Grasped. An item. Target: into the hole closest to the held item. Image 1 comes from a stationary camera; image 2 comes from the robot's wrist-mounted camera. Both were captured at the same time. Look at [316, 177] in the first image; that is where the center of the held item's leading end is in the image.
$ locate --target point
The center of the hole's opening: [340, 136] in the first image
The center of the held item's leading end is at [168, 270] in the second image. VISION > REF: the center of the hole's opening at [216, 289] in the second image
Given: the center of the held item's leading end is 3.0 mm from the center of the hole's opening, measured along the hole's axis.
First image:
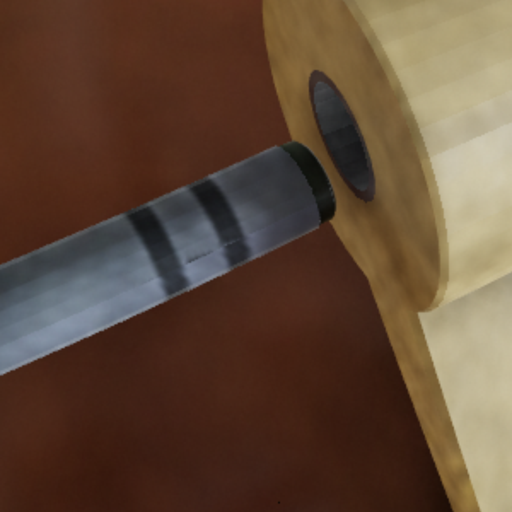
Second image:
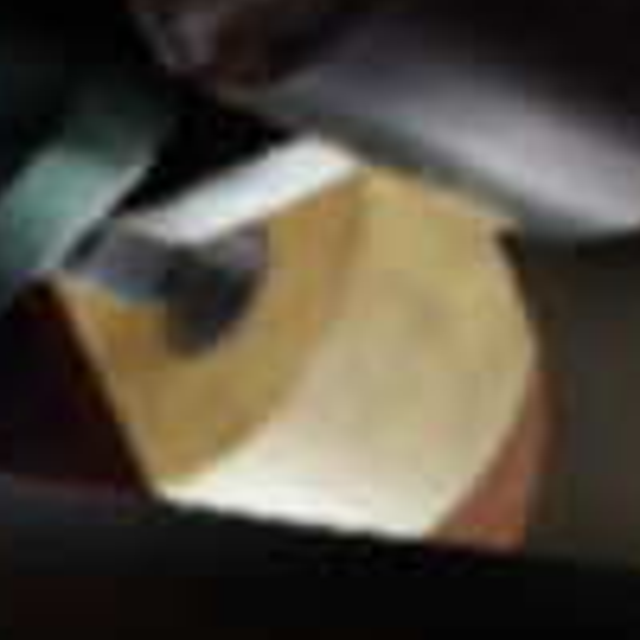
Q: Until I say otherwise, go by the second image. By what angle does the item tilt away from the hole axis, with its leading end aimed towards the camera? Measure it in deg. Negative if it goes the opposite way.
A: -1

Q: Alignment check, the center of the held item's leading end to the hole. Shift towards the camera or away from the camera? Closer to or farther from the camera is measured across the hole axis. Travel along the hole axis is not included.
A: Towards

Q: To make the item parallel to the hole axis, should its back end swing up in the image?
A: Yes

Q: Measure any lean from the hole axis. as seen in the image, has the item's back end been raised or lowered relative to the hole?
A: it's been lowered.
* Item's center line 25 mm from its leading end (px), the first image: [46, 300]
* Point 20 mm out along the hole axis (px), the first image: [118, 221]
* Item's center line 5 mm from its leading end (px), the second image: [117, 249]
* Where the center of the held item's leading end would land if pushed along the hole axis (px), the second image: [196, 286]
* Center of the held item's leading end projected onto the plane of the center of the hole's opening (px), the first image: [347, 165]

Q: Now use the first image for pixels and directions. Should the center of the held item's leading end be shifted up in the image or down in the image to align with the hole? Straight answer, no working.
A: Up

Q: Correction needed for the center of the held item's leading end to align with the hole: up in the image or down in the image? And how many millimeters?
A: Up, 2 mm
